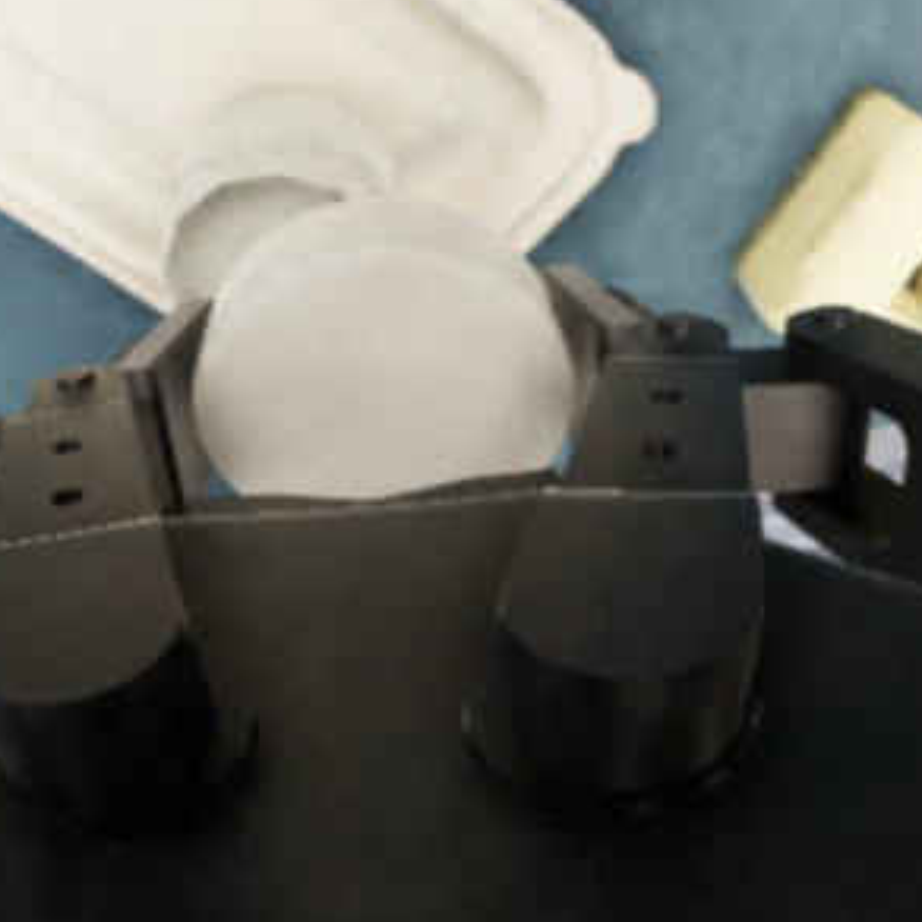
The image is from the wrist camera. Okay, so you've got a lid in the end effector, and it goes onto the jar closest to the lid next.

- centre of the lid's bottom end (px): [381, 353]
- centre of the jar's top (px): [275, 278]
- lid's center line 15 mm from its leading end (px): [385, 416]
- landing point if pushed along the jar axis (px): [372, 245]
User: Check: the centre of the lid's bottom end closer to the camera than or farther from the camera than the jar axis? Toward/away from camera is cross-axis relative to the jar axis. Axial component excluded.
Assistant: closer
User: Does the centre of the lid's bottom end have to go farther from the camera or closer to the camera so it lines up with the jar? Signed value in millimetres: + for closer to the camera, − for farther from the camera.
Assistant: -8.1
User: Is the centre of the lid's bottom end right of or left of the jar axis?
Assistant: right
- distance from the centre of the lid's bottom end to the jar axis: 20.4 mm
